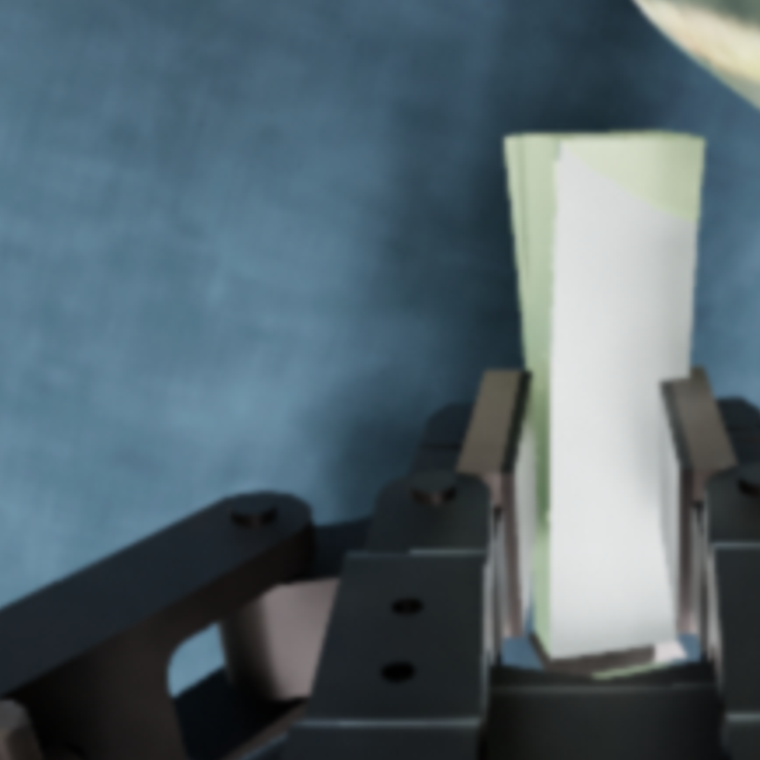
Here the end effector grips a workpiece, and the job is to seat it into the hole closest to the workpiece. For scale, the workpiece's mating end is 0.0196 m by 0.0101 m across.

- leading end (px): (604, 637)
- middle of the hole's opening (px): (605, 645)
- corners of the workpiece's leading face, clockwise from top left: (534, 629), (656, 614), (676, 644), (548, 661)
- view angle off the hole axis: 52°
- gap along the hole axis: 0.003 m
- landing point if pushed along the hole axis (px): (604, 654)
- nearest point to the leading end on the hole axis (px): (606, 628)
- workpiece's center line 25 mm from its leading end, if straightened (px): (609, 497)
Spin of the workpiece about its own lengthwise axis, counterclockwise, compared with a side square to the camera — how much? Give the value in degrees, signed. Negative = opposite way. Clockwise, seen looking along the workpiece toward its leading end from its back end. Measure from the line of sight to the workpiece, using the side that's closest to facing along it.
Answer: 16
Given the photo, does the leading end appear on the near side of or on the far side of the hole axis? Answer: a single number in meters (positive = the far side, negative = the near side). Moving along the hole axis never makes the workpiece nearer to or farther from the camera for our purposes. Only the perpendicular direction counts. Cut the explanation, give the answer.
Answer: -0.002
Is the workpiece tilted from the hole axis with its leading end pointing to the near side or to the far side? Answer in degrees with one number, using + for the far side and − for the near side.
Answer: -7
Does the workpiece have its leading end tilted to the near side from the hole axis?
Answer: yes
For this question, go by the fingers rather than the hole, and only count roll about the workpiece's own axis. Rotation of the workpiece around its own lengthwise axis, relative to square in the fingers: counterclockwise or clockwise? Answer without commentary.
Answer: counterclockwise
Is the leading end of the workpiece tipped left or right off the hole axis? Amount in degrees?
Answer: 1° right
